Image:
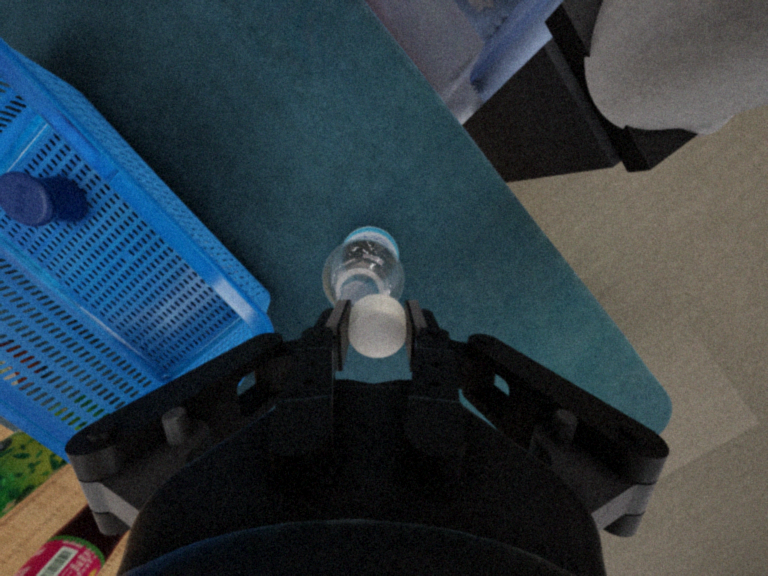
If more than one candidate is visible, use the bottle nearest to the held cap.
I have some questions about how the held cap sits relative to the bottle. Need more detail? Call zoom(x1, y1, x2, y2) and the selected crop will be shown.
zoom(310, 230, 470, 390)
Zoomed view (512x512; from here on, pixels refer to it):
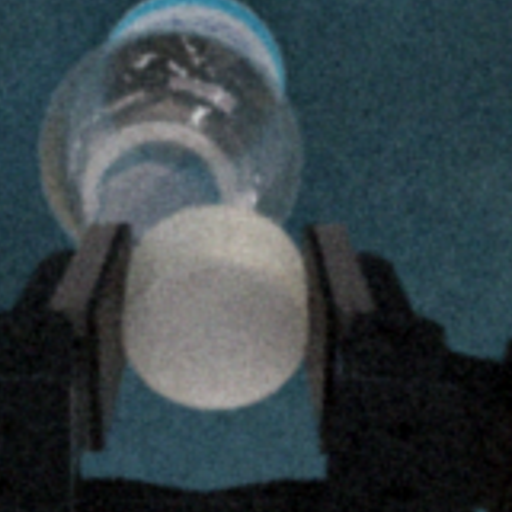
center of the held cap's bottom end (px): (217, 283)
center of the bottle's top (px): (152, 229)
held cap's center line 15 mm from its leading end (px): (215, 332)
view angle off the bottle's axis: 21°
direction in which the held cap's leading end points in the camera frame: [0.00, -0.42, 0.91]
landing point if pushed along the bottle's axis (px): (218, 261)
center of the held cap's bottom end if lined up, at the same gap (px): (146, 249)
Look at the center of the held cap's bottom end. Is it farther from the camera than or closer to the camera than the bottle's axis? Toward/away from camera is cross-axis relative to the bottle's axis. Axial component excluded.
farther
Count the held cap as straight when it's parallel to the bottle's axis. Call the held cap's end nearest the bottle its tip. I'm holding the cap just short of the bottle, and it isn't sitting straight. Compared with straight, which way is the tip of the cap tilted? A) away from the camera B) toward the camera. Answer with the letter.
B
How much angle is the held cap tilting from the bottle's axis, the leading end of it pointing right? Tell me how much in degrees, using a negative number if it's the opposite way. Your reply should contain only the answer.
-1
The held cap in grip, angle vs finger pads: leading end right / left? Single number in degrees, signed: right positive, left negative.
0
